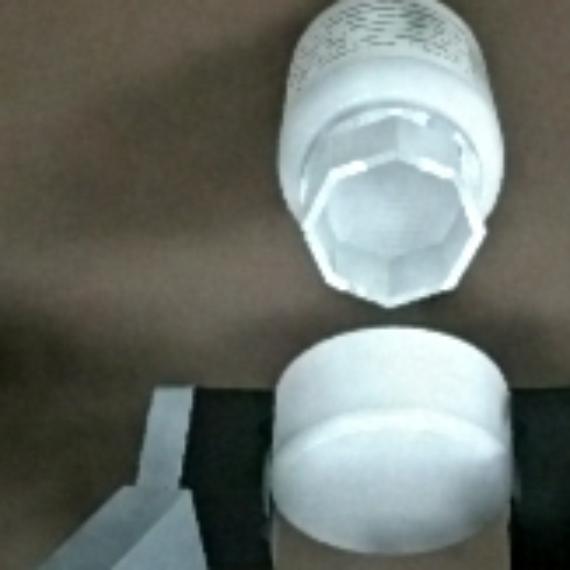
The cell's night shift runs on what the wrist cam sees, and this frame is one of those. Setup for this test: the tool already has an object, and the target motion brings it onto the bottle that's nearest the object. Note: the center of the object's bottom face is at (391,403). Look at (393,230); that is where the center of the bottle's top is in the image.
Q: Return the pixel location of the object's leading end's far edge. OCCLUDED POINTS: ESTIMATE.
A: (394,471)

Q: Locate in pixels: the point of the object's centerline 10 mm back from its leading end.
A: (392,466)

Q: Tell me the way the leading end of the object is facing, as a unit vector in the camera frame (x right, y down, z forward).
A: [0.00, -0.54, 0.84]

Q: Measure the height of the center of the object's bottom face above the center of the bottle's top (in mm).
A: 17 mm

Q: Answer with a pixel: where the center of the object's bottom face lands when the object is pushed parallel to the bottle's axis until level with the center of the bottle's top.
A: (389,328)

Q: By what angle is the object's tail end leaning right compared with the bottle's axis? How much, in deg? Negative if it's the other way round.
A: -1

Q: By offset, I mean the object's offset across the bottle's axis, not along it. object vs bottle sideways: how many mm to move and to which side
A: 1 mm, right

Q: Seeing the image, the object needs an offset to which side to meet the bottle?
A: The right

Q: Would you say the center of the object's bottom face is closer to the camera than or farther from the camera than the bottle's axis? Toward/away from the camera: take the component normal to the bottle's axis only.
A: Farther

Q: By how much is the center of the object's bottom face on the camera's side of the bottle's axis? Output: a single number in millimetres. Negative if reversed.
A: -16

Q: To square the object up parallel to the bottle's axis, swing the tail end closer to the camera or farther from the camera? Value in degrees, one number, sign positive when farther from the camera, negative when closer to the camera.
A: -13

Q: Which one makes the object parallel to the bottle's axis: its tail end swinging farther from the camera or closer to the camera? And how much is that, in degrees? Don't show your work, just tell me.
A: Closer, 13°
